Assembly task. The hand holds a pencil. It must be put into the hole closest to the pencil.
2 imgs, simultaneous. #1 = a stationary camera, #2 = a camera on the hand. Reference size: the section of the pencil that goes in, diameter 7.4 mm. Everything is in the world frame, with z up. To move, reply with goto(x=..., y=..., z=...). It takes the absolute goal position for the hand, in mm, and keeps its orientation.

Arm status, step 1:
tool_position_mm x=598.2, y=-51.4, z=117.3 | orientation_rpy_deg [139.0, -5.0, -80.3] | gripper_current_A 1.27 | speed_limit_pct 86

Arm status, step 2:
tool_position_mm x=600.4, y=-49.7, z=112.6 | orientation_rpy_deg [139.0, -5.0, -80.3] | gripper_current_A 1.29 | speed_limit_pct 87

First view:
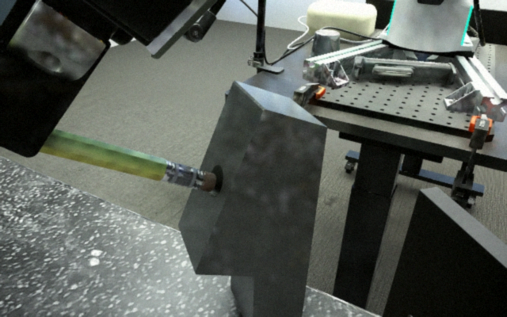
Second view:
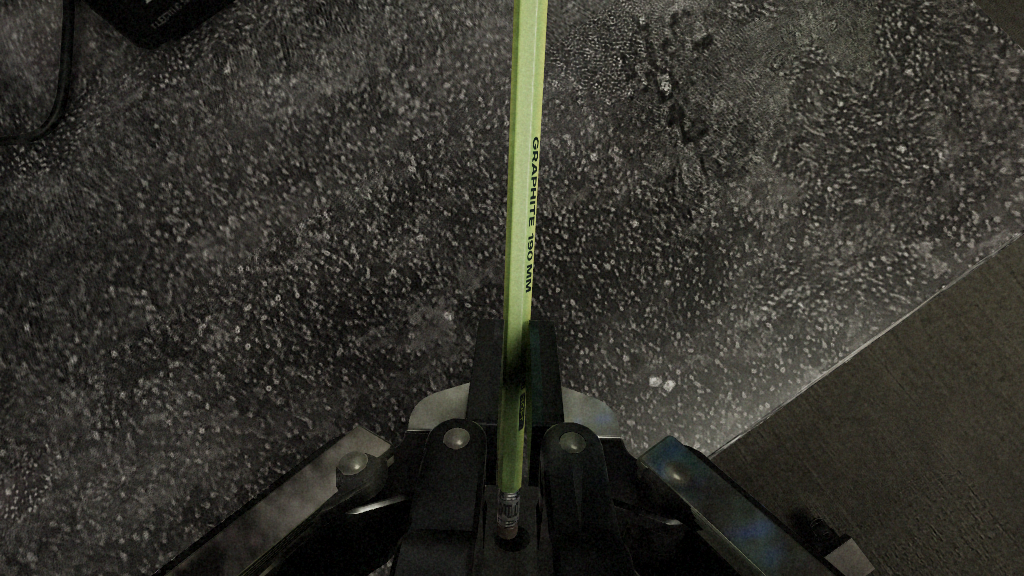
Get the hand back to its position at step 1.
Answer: goto(x=598.2, y=-51.4, z=117.3)
